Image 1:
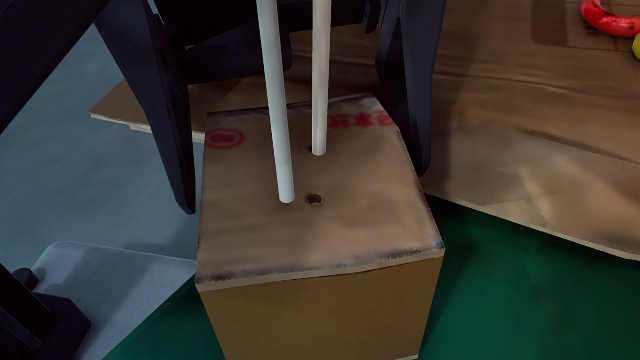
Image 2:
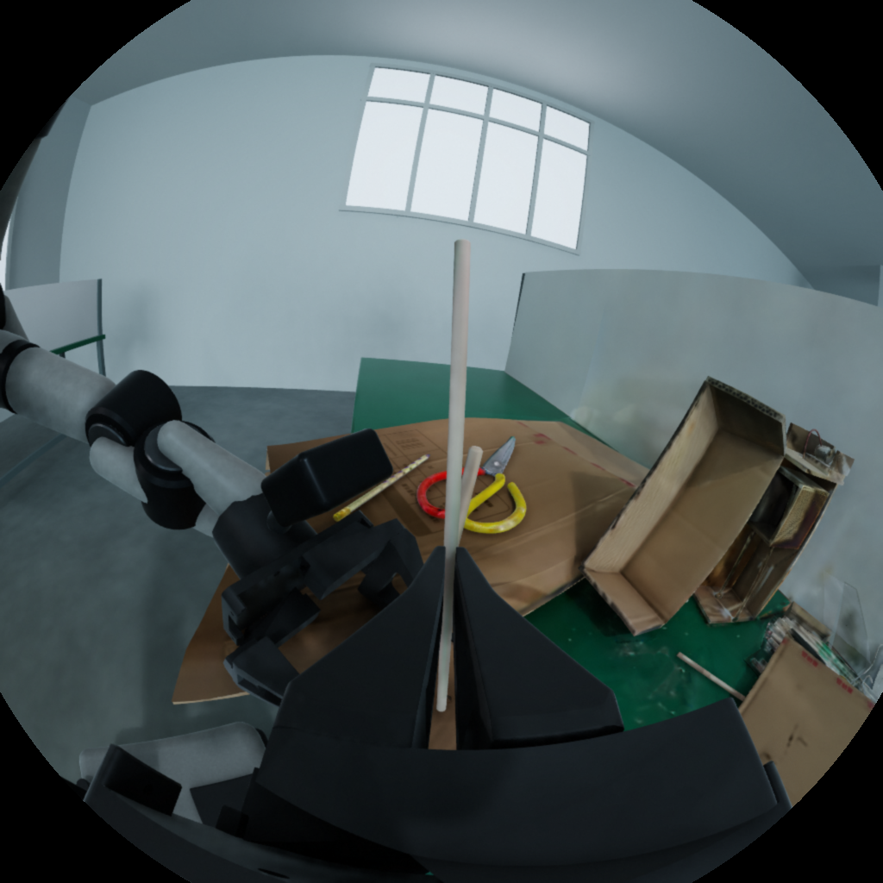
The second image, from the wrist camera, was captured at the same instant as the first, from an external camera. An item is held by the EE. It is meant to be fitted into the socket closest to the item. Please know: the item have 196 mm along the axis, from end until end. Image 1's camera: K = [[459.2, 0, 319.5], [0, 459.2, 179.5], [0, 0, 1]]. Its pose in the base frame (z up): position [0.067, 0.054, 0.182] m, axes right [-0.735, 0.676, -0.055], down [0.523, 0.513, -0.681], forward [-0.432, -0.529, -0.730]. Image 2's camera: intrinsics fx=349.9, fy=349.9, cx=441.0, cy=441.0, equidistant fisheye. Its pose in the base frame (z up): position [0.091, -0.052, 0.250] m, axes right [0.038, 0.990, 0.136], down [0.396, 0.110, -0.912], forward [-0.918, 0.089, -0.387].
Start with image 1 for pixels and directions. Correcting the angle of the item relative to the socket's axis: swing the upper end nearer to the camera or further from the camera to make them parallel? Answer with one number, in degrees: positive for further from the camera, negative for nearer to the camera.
-9
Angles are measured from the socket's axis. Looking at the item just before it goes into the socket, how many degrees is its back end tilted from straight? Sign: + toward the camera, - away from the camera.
-9°
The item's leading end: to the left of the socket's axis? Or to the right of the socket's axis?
Left
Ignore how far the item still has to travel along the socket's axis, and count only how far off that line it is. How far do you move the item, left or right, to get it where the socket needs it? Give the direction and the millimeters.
8.5 mm right
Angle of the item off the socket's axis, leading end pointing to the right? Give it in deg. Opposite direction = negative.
-2
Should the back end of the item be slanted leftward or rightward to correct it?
It should be slanted leftward.
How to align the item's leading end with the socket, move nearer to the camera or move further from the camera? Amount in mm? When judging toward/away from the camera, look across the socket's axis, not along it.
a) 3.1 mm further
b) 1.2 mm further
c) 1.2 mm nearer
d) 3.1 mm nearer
b
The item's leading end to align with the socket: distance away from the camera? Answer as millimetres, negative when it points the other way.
1.2
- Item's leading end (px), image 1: [287, 199]
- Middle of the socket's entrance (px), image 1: [314, 199]
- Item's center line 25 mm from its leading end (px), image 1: [279, 130]
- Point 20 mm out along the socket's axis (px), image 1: [310, 153]
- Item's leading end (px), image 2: [441, 708]
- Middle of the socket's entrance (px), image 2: [447, 698]
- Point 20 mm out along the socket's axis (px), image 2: [453, 682]
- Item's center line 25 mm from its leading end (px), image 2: [442, 683]
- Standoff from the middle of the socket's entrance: 3.1 mm
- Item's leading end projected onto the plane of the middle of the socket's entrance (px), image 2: [440, 710]
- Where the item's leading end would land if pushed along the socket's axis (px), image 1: [288, 205]
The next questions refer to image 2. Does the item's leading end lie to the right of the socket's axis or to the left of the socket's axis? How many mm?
Left, 1.1 mm
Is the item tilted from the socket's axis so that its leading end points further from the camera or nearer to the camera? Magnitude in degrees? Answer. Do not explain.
Nearer, 4 degrees
